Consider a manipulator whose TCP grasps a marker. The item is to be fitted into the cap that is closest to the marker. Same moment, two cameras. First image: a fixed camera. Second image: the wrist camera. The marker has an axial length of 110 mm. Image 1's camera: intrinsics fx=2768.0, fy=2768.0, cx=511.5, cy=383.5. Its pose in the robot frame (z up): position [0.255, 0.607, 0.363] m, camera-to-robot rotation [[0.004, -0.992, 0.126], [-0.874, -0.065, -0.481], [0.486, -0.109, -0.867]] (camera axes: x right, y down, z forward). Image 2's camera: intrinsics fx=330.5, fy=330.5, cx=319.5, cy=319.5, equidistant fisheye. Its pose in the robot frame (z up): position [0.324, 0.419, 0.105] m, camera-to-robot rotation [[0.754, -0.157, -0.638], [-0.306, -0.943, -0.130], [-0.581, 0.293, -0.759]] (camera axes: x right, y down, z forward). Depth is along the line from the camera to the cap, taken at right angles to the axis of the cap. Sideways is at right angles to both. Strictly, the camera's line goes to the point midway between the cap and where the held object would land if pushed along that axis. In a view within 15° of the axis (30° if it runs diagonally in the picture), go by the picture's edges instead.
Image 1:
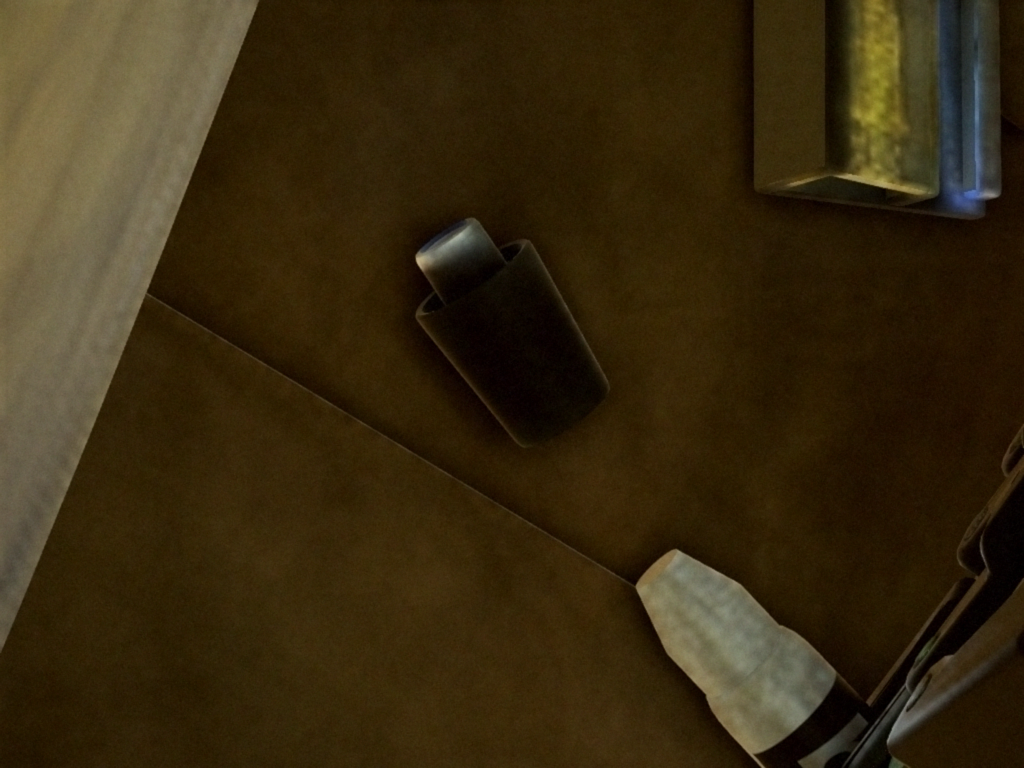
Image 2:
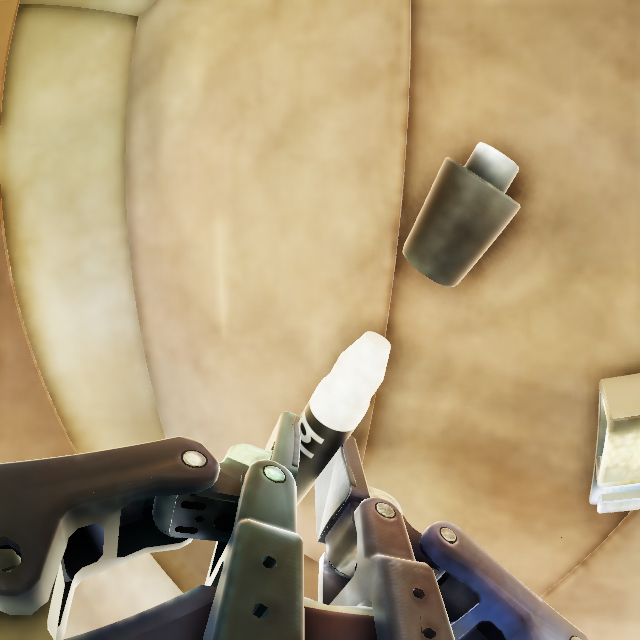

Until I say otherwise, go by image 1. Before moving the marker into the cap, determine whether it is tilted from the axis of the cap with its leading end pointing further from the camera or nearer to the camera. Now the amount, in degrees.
5° further
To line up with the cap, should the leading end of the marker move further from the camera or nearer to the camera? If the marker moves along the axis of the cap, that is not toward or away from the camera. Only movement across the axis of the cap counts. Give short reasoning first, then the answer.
Image 1: leading end at [656, 568], cap at [563, 414]
Image 2: leading end at [378, 340], cap at [430, 265]
Let g be the gap along the axis, d the offset away from image 1's camera, and s the offset to the right in image 1
s ≈ -1.4 mm
In image 1 it looks 25.6 mm out along the axis: 0.97 g - 0.23 d = 25.6
In image 2 it looks -0.3 mm across the axis (right is positive): 0.6 d + 0.8 s = -0.3
Solving: g = 26.7 mm, d = 1.4 mm
So: Nearer
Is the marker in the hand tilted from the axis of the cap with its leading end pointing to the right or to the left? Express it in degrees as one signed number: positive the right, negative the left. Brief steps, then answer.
Leading end at [656, 568]
30 mm back along its center line: [797, 718]
If it were straight, that would be at [767, 733]
The difference has a component of 33.6 px to the right
At about 6.94 px/mm, that's 33.6 / 6.94 = 4.8 mm
Its rear end leans asin(4.8 / 30) = 9° that way, so its leading end points to the left
So: -9
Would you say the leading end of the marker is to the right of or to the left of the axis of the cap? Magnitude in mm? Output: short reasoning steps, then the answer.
Leading end at [656, 568], cap at [563, 414]
Gap along the axis ≈ 26.6 mm
Pushed straight in, it lands at [554, 418]
Its miss has a component of 9.8 px to the left
Scale that way ≈ 7.15 px/mm
Offset = 9.8 / 7.15 = 1.4 mm
So: 1.4 mm left
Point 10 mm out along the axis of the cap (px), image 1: [602, 471]
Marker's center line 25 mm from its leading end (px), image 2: [339, 403]
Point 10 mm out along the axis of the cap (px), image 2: [408, 297]
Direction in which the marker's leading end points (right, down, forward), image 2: [0.40, -0.81, -0.42]
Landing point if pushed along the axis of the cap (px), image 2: [430, 262]
